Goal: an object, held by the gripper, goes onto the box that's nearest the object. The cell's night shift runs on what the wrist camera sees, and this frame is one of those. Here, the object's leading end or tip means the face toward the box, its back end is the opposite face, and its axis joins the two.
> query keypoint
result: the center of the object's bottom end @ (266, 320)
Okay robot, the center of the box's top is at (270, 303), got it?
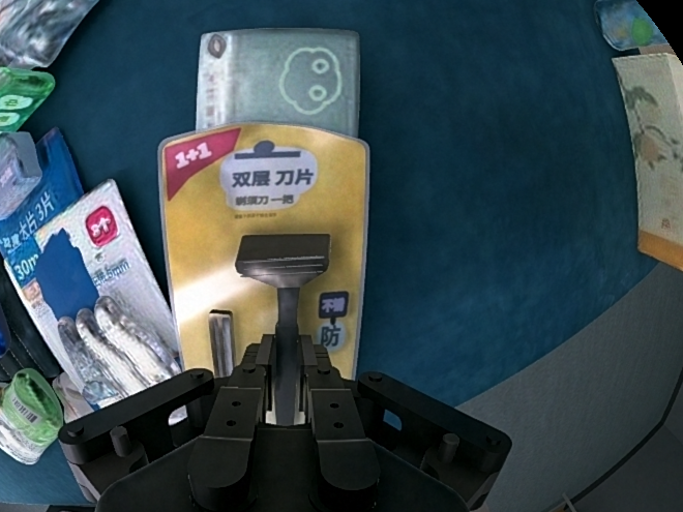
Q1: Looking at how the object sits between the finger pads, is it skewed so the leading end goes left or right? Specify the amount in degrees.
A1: 0°
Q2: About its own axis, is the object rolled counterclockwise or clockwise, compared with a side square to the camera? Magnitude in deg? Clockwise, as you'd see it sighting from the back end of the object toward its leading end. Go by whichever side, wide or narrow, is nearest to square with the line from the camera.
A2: Counterclockwise, 9°
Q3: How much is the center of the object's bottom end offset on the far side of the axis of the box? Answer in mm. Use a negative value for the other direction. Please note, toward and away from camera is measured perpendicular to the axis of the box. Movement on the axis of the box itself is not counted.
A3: 8.4
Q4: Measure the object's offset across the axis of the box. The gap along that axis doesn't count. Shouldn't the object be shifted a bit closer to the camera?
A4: Yes
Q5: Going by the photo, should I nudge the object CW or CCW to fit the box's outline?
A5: Nudge it 2° CW.
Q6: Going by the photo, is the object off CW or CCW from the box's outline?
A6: It's off 2° CCW.
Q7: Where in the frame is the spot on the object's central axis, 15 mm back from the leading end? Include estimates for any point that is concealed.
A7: (264, 335)
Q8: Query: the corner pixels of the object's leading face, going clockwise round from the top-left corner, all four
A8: (157, 130), (375, 125), (345, 446), (199, 443)
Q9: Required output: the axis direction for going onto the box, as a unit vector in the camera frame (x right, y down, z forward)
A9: [-0.01, -0.38, 0.92]
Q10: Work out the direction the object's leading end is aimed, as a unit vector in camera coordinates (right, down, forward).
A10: [0.00, -0.38, 0.93]
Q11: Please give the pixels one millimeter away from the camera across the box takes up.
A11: 1.8
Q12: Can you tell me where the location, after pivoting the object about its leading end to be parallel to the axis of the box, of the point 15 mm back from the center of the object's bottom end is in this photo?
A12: (265, 335)
